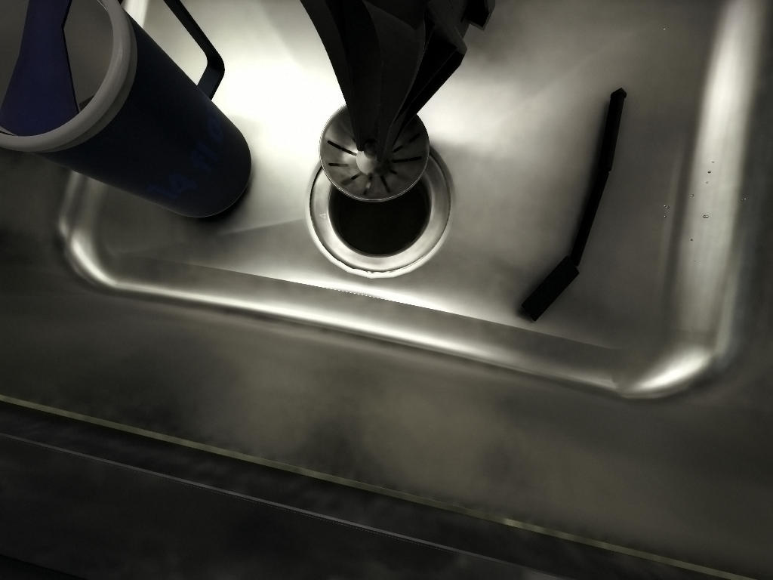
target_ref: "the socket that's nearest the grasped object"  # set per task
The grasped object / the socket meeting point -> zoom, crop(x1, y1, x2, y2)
crop(170, 0, 580, 410)
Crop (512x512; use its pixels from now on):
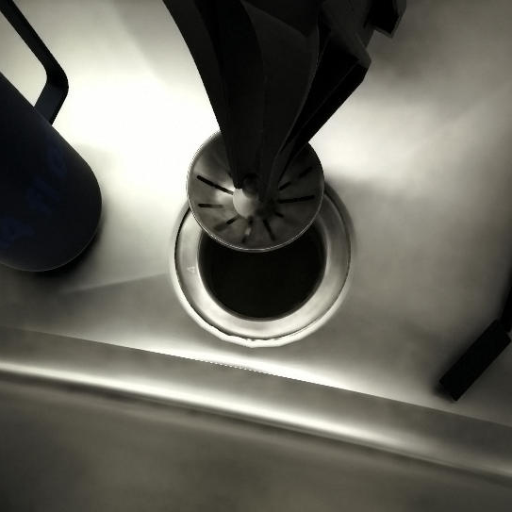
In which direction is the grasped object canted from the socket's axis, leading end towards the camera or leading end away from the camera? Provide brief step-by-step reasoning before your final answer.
If it were straight, the grasped object would be seen about 28° from end-on
It's seen about 32° from end-on
Its top leans 32 - 28 = 4° away from the camera, so its leading end points towards the camera
Answer: Towards
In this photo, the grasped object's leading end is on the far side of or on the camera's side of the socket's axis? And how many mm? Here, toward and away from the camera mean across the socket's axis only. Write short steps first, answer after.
Leading end at (256, 200), socket at (261, 252)
Gap along the axis ≈ 5.8 mm
Pushed straight in, it lands at (257, 205)
Its miss has a component of 47.1 px away from the camera
Scale that way ≈ 1.48 px/mm
Offset = 47.1 / 1.48 = 31.8 mm
Answer: Far side, 31.8 mm
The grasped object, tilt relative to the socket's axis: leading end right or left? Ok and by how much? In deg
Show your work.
Leading end at (256, 200)
10 mm back along its center line: (255, 190)
If it were straight, that would be at (255, 191)
The difference has a component of 1.0 px right
At about 1.63 px/mm, that's 1.0 / 1.63 = 0.6 mm
Its top leans asin(0.6 / 10) = 3° that way, so its leading end points left
Answer: Left, 3°
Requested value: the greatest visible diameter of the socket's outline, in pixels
183 px
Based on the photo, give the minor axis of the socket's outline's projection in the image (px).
178 px
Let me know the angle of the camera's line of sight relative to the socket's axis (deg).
21°
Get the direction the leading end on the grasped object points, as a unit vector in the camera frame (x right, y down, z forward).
[0.02, 0.10, 1.00]
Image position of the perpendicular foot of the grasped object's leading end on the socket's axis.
(260, 249)
